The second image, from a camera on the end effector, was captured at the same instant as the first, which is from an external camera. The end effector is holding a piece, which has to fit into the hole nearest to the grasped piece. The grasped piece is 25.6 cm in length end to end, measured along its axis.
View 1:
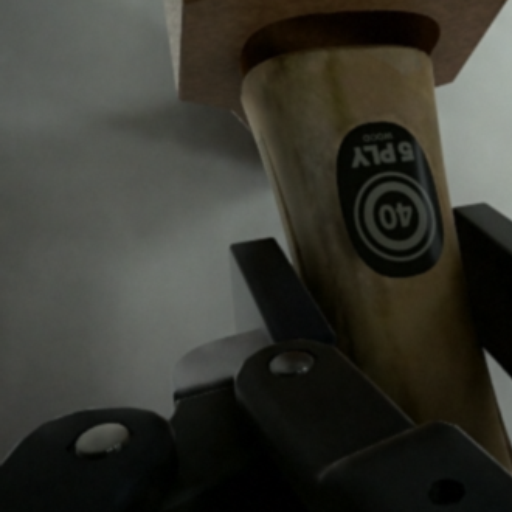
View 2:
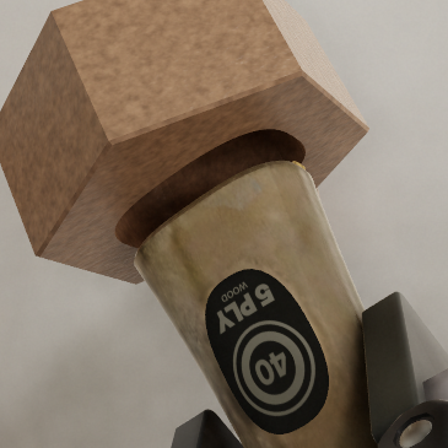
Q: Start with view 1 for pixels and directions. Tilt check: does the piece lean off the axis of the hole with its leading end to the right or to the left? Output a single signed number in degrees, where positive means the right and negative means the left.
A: 1
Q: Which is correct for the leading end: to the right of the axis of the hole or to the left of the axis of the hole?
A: left
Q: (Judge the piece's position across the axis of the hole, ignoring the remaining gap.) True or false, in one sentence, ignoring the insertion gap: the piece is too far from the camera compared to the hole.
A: True, it is too far from the camera.
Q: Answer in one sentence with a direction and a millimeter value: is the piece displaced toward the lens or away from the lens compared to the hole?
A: It is displaced 2.5 mm away from the lens.
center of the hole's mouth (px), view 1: (343, 50)
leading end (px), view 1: (337, 73)
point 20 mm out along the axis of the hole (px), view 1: (366, 151)
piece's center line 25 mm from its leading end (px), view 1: (364, 202)
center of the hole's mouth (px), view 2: (209, 192)
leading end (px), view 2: (218, 213)
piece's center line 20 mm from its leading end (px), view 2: (267, 312)
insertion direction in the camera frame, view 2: [-0.39, -0.81, 0.44]
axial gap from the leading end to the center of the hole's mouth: 3.0 mm
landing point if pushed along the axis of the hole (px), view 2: (212, 199)
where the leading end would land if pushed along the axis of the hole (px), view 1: (334, 58)
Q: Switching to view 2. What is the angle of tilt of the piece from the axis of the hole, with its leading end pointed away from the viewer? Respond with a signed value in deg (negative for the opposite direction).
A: -2
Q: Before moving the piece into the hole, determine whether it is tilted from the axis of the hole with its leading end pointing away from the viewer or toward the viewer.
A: toward
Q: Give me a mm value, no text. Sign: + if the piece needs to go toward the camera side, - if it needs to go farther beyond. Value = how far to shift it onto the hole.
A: 3.1
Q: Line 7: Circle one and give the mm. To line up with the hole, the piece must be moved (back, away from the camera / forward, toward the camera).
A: Forward, toward the camera, 3.1 mm
